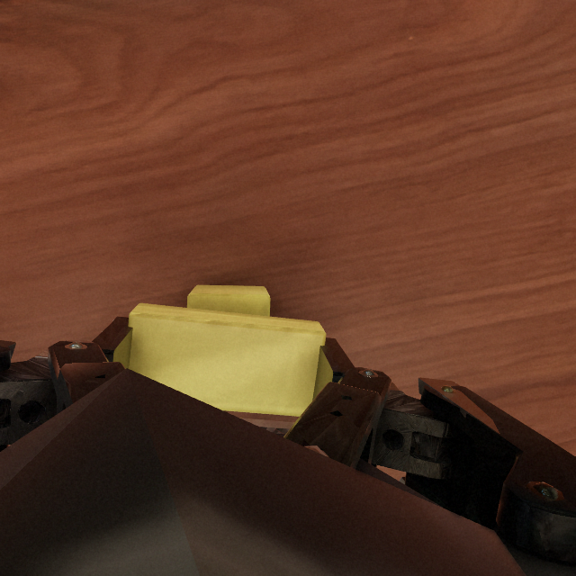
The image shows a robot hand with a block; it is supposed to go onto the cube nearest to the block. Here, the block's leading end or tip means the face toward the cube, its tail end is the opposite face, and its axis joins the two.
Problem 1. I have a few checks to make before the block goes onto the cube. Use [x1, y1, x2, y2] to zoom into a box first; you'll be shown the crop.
[110, 220, 360, 470]
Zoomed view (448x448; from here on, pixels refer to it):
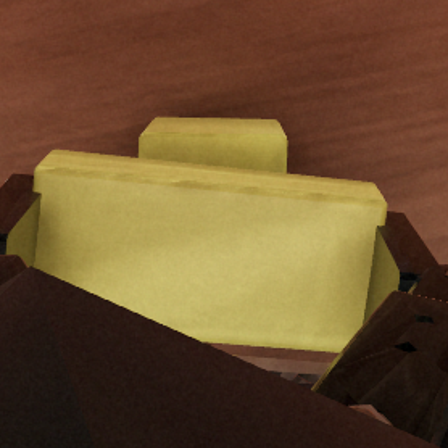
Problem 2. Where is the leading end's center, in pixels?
(208, 239)
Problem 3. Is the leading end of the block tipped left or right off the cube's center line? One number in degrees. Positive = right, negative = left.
0
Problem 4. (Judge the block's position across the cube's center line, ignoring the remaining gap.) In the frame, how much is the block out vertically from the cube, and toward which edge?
5.0 mm, toward the bottom edge
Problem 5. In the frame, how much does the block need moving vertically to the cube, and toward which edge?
5.0 mm, toward the top edge
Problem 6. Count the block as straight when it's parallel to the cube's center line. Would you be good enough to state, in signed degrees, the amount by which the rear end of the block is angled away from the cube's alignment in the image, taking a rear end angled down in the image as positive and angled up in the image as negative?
+4°
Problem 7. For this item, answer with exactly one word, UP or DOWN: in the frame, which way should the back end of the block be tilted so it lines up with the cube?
UP
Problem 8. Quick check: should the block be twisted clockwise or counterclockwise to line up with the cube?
counterclockwise
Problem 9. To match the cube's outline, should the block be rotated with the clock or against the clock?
against
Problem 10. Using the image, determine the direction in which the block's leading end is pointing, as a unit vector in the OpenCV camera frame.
[-0.10, -0.17, 0.98]
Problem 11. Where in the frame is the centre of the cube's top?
(210, 206)
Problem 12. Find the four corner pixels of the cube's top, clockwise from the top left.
(134, 130), (288, 133), (284, 280), (132, 280)
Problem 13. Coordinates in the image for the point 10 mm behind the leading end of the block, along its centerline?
(207, 256)
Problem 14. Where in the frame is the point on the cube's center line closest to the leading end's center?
(210, 213)
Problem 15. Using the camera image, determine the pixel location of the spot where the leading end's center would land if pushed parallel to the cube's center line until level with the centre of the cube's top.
(209, 231)
